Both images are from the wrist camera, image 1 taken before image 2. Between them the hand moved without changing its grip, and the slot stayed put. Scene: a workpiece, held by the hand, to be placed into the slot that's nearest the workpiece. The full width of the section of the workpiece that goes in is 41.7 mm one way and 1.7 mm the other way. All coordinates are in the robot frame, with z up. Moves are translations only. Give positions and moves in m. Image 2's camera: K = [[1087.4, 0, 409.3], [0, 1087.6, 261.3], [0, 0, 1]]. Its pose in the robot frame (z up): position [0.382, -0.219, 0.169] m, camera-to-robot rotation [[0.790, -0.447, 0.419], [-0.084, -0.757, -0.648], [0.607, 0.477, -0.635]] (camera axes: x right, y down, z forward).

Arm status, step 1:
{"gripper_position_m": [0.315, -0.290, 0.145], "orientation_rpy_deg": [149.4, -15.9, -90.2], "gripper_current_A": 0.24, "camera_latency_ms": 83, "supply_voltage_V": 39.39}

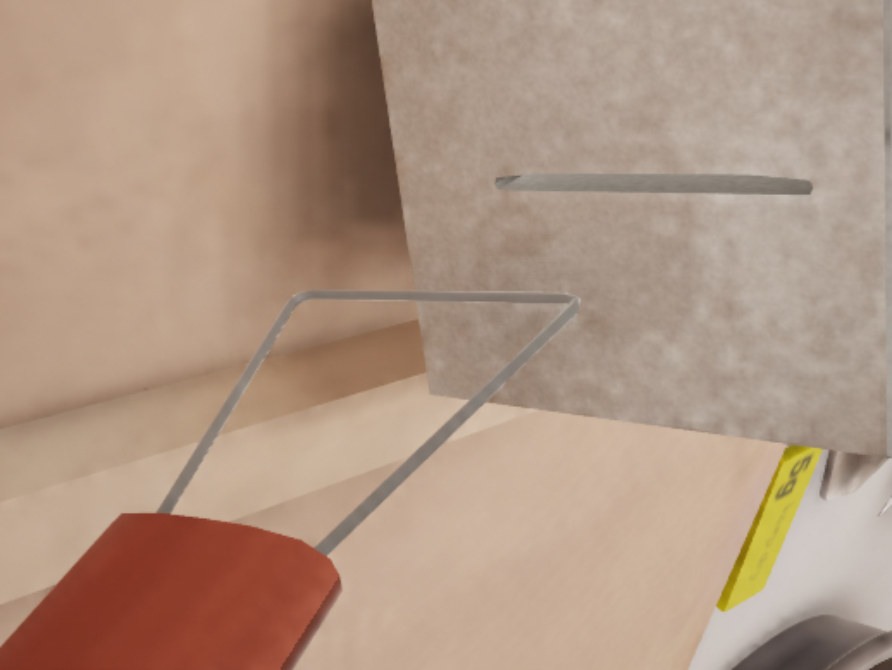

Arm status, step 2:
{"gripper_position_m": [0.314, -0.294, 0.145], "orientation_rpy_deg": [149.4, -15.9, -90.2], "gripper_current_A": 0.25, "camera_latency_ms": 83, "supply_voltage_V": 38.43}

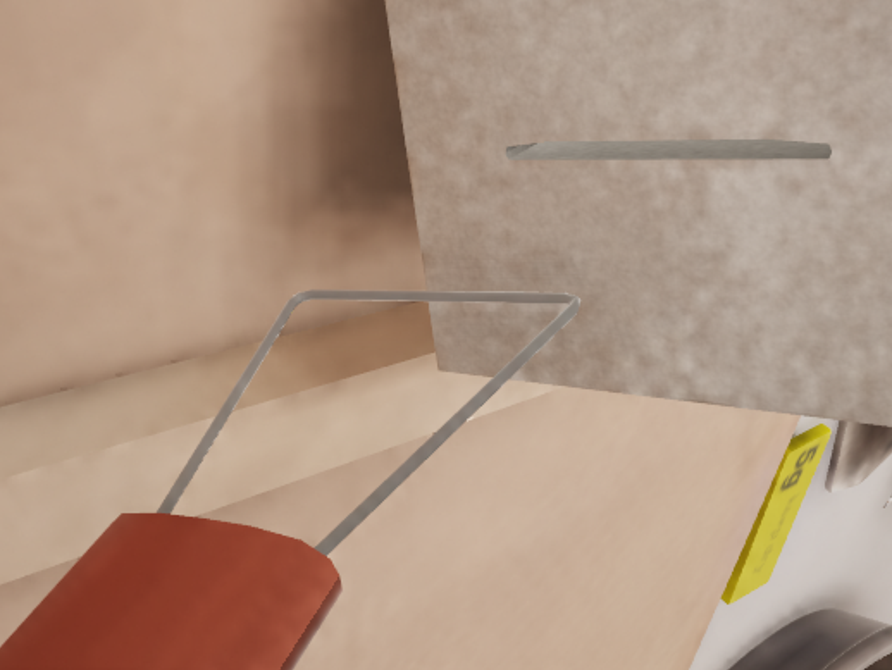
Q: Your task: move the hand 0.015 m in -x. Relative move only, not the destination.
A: [-0.015, 0.000, 0.000]
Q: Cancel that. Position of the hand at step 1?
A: [0.315, -0.290, 0.145]
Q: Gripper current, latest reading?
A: 0.25 A
